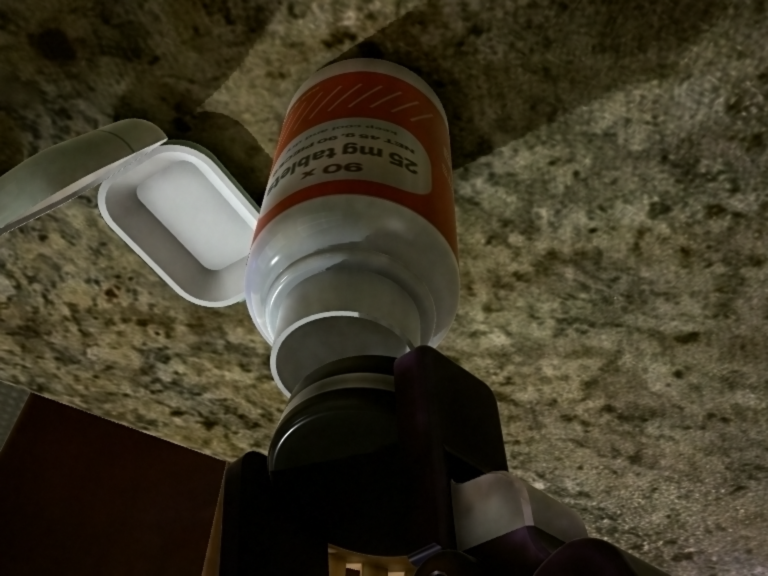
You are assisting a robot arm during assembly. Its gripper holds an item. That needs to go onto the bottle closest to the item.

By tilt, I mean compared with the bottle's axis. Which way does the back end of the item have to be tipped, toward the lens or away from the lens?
Away from the lens

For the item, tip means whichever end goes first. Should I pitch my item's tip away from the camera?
No.

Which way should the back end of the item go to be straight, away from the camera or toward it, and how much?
Away from the camera, 6 degrees.

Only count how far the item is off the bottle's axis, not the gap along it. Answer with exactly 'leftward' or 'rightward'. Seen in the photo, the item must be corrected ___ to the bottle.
leftward

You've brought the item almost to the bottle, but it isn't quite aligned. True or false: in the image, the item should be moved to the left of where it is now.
True

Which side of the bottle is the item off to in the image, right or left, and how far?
Right, 8.6 mm

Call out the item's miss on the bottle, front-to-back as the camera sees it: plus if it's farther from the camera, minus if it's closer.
+2.8 mm

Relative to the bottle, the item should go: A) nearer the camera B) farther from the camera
A

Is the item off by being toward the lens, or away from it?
Away from the lens, 2.8 mm.

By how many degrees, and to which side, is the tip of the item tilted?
8° to the right

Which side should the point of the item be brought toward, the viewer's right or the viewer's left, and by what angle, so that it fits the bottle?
The viewer's left, 8°

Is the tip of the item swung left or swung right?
It's swung right.
